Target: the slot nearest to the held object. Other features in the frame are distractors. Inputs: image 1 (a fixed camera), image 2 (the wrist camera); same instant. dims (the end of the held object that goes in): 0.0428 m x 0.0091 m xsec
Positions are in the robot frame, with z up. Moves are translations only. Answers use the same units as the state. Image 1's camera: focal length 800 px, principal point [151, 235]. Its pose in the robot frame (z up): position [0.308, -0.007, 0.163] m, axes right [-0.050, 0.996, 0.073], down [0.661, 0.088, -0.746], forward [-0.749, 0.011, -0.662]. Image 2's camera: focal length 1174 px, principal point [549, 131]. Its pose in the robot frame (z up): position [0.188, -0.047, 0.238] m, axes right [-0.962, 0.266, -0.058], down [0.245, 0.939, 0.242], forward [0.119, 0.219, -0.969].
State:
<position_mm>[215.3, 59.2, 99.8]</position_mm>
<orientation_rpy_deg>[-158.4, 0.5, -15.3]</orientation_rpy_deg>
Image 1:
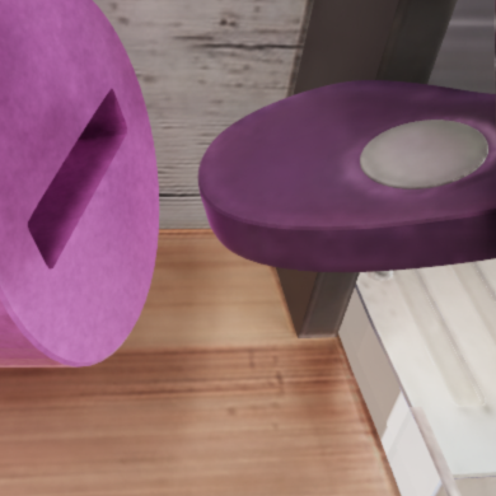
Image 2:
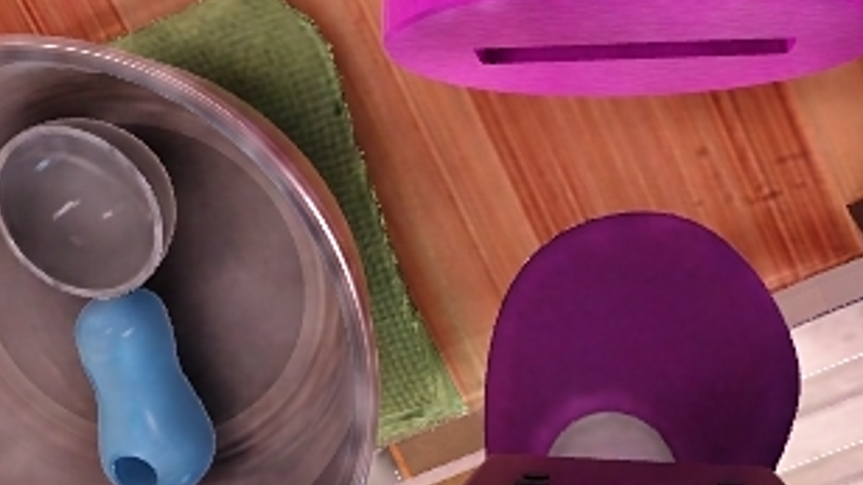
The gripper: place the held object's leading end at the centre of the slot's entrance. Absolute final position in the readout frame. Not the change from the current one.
[210.5, 37.5, 95.4]
